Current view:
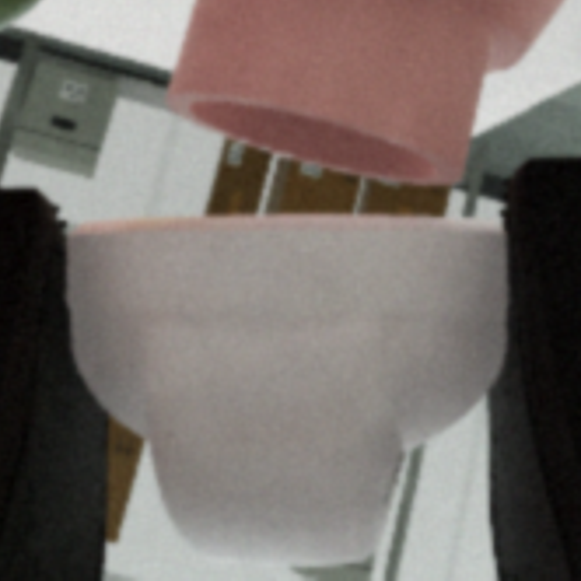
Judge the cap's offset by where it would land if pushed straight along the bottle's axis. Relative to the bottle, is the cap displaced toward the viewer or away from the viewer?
Away from the viewer
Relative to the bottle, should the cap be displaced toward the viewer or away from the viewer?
Toward the viewer
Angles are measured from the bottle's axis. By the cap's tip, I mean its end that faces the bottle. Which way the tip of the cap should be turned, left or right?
It should be turned to the right.
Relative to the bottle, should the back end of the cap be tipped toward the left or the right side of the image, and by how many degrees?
Toward the left side, 14 degrees
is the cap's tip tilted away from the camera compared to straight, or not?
no
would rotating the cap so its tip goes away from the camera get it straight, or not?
yes
